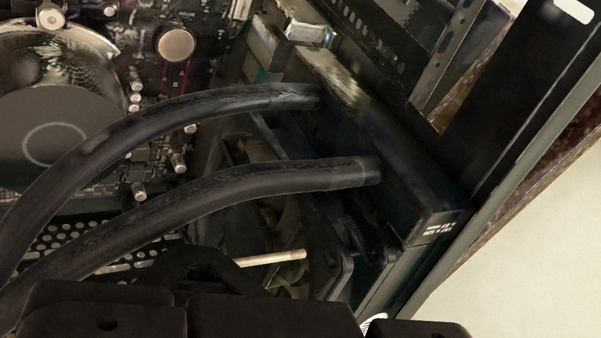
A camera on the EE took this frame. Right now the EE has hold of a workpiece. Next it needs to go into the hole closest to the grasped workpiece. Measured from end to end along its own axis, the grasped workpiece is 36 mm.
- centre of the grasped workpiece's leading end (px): x=304, y=253
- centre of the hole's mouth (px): x=332, y=263
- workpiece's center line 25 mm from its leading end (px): x=240, y=262
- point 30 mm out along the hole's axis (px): x=261, y=277
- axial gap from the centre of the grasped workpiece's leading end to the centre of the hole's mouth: 13.0 mm
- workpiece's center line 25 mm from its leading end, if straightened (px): x=241, y=264
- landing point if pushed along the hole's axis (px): x=334, y=248
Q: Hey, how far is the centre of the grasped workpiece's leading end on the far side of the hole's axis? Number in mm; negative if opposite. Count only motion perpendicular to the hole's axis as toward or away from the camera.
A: -2.9
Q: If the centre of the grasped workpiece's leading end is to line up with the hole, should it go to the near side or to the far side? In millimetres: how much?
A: far side, 2.9 mm
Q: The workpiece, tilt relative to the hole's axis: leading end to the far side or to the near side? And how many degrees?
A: near side, 1°
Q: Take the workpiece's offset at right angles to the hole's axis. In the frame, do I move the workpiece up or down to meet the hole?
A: down
